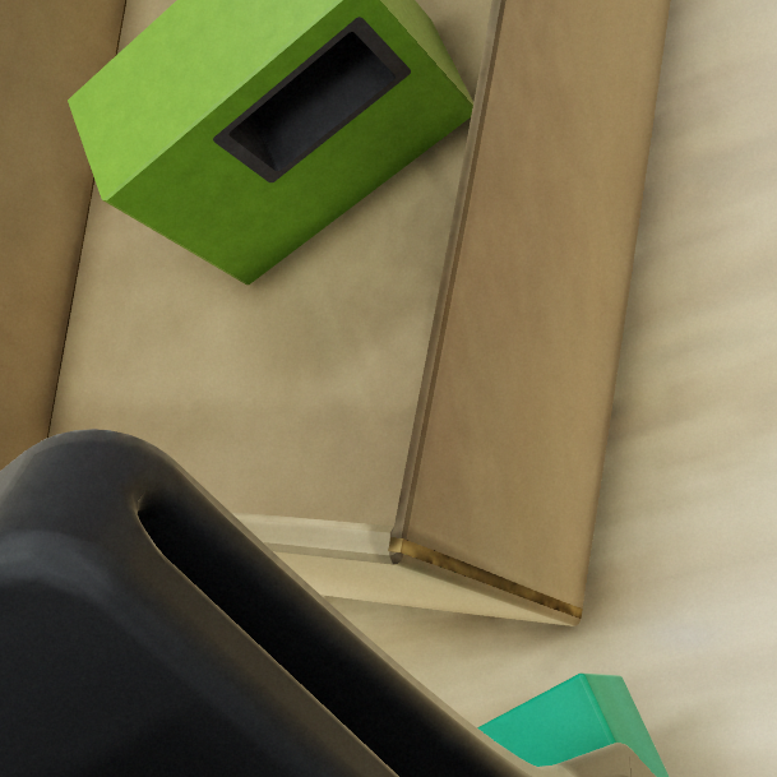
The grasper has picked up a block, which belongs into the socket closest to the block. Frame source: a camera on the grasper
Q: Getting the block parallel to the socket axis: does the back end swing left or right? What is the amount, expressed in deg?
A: 0°
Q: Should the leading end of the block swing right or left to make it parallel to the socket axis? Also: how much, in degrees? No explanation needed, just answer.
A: 0°
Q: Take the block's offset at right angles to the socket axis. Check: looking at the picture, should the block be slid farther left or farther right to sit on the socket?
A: Farther right
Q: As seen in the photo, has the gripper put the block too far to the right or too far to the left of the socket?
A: It has put it too far to the left.
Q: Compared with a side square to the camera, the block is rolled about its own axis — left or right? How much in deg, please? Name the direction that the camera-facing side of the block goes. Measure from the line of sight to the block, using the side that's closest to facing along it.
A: 24° left
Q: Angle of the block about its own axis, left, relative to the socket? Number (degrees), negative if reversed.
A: 4
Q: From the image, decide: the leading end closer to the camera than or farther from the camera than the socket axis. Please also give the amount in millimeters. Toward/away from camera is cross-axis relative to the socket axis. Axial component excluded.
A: 3.3 mm closer
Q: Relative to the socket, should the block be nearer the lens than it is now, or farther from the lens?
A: Farther
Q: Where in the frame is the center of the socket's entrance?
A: [312, 105]
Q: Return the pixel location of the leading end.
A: [521, 714]
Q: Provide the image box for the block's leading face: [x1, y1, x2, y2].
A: [420, 670, 622, 756]
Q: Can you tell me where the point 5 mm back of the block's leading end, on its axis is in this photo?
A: [535, 745]
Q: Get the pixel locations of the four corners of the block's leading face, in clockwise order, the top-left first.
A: [420, 756], [581, 670], [622, 673], [470, 752]
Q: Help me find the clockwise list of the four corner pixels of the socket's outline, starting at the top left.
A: [227, 134], [351, 30], [397, 77], [277, 172]
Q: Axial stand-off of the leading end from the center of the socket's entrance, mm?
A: 120.3 mm
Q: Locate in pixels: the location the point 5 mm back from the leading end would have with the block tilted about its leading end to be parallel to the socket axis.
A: [534, 746]
